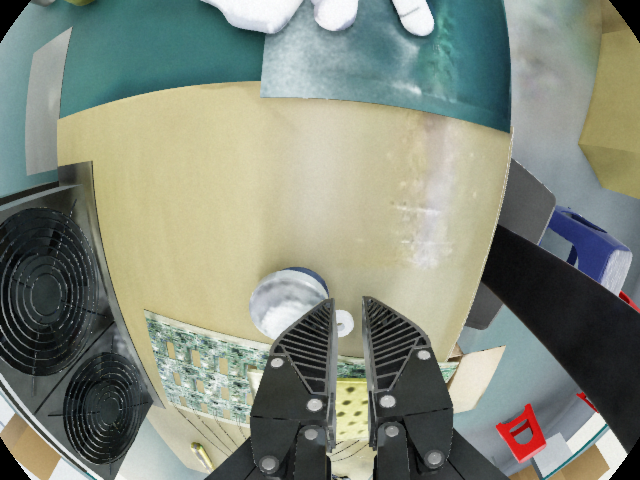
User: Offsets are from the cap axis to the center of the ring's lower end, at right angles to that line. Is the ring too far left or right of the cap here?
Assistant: right
